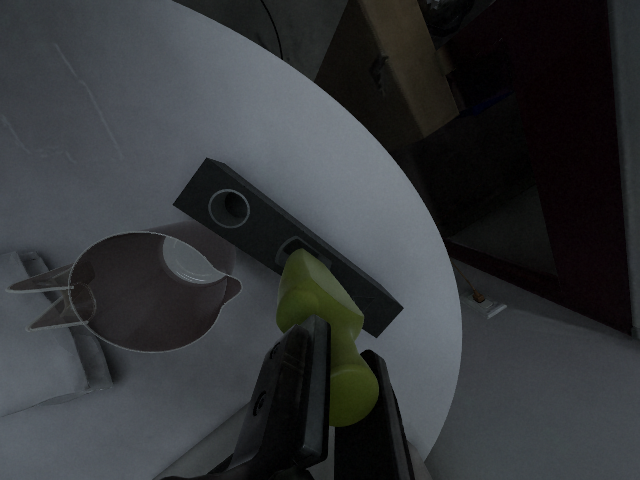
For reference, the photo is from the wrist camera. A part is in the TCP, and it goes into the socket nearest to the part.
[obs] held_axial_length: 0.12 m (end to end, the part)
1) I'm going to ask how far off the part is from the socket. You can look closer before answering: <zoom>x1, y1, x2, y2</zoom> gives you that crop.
<zoom>130, 150, 440, 460</zoom>
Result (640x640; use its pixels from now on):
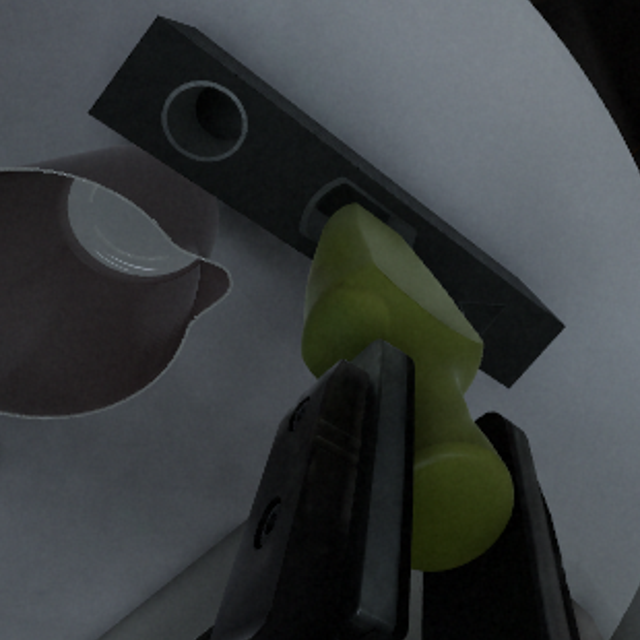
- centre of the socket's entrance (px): (359, 231)
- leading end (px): (362, 240)
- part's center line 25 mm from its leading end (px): (369, 263)
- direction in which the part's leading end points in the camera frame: [-0.17, -0.20, 0.96]
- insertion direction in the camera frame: [-0.18, -0.26, 0.95]
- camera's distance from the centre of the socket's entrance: 17.8 cm
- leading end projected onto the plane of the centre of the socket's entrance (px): (361, 239)
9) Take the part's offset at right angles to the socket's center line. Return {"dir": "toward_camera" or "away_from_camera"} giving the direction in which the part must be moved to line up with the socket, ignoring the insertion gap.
{"dir": "toward_camera"}
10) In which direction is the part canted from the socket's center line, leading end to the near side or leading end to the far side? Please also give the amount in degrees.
3° to the far side
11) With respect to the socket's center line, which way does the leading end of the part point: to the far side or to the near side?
far side
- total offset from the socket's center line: 4 mm
